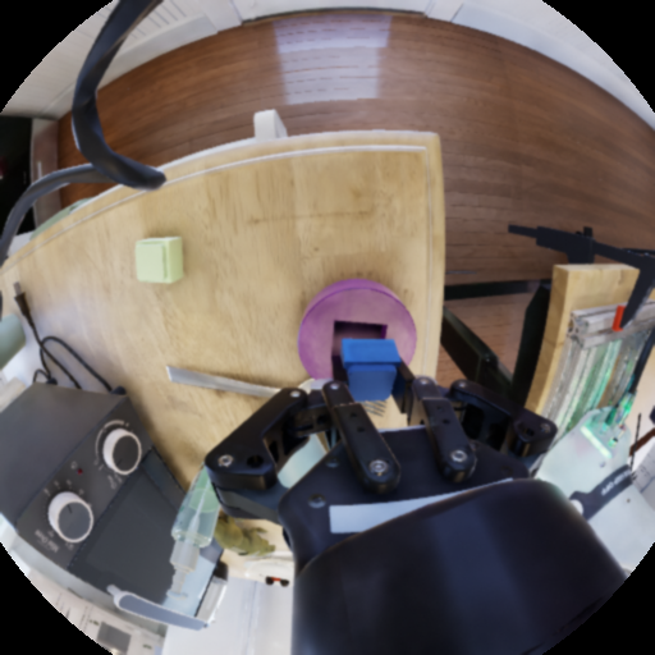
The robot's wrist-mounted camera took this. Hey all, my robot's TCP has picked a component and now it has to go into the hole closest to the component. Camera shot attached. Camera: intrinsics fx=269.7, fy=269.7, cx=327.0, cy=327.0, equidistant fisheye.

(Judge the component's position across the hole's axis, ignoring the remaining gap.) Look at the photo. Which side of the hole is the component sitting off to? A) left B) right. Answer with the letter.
B

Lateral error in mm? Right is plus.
2.8 mm

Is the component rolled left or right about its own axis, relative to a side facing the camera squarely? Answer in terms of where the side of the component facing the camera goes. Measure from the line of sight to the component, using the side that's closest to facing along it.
right

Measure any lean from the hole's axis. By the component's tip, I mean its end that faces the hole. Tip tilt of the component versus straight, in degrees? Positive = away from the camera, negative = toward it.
-13.8°

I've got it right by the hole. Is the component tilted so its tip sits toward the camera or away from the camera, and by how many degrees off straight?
Tip toward the camera, 13.8°

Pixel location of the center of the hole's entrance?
(358, 346)

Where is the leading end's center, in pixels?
(364, 358)

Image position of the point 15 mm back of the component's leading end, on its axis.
(368, 375)

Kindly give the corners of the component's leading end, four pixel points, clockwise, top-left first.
(341, 338), (394, 338), (384, 375), (337, 375)

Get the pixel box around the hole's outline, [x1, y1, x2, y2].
[330, 320, 387, 369]

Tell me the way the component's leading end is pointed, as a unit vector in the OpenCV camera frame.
[-0.04, -0.61, 0.79]

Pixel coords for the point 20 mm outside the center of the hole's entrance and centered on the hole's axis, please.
(360, 361)

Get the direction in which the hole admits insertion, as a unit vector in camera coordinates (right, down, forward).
[0.01, -0.41, 0.91]

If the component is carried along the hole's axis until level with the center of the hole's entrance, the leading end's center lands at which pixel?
(362, 344)

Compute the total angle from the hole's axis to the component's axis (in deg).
13.8
